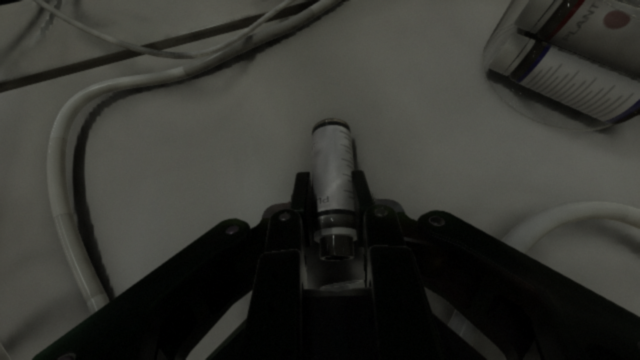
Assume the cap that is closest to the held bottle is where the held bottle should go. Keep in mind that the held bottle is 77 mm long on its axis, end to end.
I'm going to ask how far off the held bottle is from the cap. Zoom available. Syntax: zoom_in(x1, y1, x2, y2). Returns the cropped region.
zoom_in(230, 150, 420, 340)
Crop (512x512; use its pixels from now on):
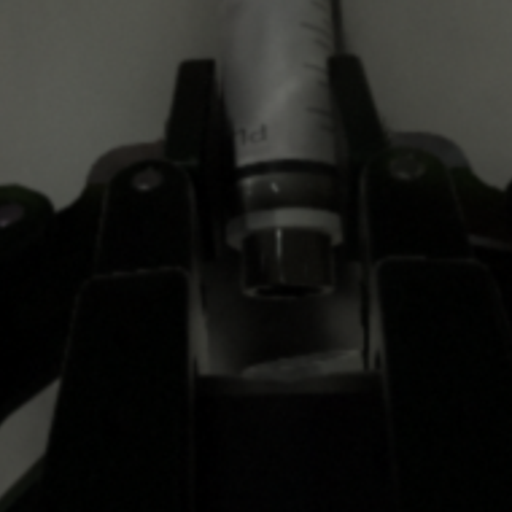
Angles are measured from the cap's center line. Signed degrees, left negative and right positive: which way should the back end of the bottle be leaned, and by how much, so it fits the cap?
-7°
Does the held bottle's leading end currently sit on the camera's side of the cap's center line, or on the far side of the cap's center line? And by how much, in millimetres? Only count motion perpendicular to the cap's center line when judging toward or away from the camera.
Can't tell exactly from this view: probably between 15.0 mm to the camera's side and 8.0 mm to the far side. I'd look again from closer, or from another side.
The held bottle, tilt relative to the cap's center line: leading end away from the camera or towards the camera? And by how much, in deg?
Towards, 7°
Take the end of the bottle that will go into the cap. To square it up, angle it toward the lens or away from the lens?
Away from the lens
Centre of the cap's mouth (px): (301, 361)
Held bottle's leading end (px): (288, 292)
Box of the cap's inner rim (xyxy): [253, 352, 349, 370]
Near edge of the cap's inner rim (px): (302, 365)
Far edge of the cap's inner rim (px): (300, 356)
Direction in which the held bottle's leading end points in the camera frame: [0.02, 0.89, -0.45]
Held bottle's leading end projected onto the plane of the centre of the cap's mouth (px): (301, 366)
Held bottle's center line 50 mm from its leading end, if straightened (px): (245, 35)
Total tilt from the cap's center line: 10°
